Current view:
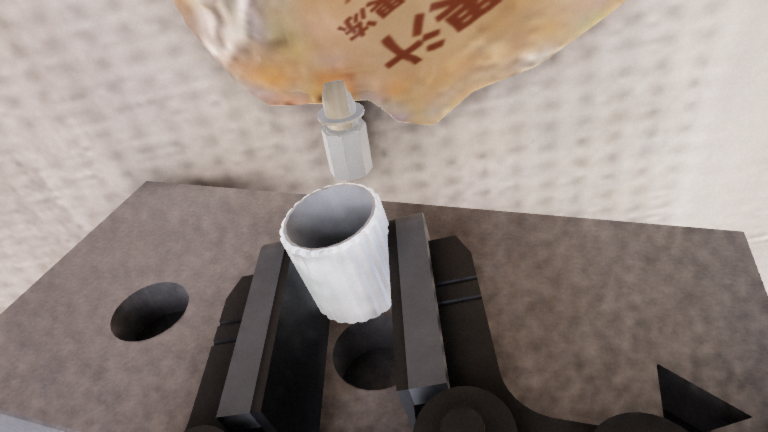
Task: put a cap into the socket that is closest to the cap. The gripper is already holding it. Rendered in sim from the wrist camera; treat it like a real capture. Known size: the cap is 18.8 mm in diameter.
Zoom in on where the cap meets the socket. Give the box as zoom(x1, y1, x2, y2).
zoom(240, 140, 520, 420)
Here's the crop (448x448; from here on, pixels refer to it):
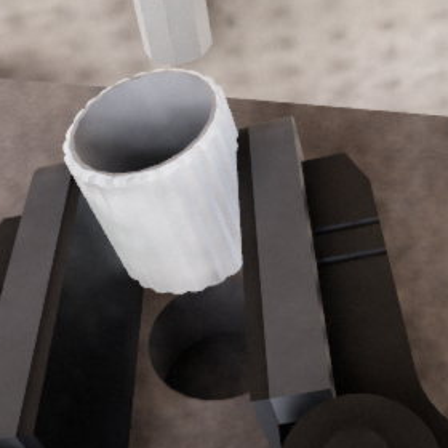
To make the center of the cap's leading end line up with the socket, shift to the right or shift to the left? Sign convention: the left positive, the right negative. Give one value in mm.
0
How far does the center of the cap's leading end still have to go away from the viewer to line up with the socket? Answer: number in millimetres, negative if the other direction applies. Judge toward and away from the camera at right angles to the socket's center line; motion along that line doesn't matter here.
0
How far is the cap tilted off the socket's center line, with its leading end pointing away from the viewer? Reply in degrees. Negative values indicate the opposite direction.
1
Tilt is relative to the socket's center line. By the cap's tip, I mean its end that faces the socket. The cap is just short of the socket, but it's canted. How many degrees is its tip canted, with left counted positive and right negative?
-9°
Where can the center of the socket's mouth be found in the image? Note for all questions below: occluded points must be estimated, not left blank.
(218, 336)
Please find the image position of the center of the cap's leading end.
(196, 238)
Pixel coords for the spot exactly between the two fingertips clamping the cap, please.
(184, 235)
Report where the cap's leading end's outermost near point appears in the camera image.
(208, 296)
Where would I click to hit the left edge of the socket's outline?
(148, 352)
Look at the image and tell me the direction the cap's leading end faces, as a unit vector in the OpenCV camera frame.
[0.26, 0.73, 0.64]
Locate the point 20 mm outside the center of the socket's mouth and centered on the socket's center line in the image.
(198, 239)
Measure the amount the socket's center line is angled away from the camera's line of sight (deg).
37 deg
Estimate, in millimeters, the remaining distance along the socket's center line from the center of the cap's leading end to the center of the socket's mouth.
20 mm
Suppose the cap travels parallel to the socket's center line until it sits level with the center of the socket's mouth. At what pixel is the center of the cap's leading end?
(216, 334)
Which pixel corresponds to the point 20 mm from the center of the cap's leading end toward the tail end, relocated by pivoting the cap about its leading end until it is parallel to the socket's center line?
(170, 114)
